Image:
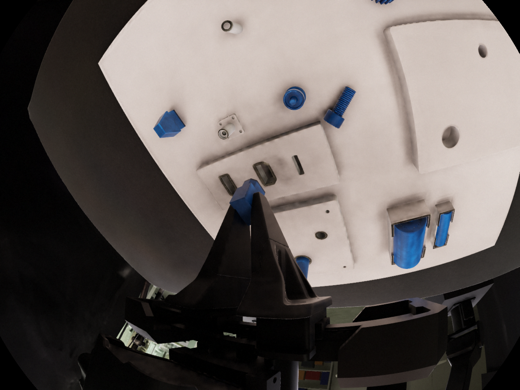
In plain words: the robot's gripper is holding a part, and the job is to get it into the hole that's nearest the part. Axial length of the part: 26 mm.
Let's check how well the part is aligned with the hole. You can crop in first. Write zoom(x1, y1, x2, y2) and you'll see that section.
zoom(190, 140, 290, 240)
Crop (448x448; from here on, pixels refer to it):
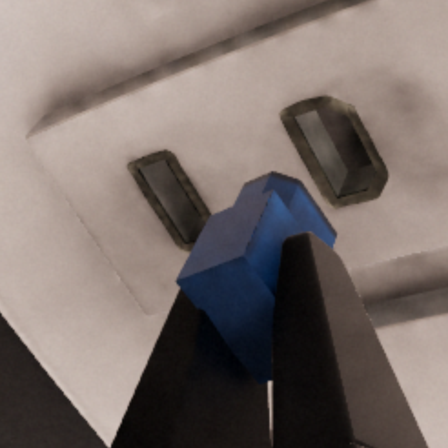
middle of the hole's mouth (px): x=338, y=151
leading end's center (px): x=296, y=216
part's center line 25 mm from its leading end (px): x=252, y=321
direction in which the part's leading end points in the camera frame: [0.23, -0.60, 0.76]
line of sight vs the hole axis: 34°
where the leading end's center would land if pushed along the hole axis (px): x=331, y=139
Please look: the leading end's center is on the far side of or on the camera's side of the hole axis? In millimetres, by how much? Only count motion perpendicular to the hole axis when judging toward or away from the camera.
camera's side, 1.8 mm
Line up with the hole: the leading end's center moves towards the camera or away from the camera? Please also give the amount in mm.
away, 1.8 mm
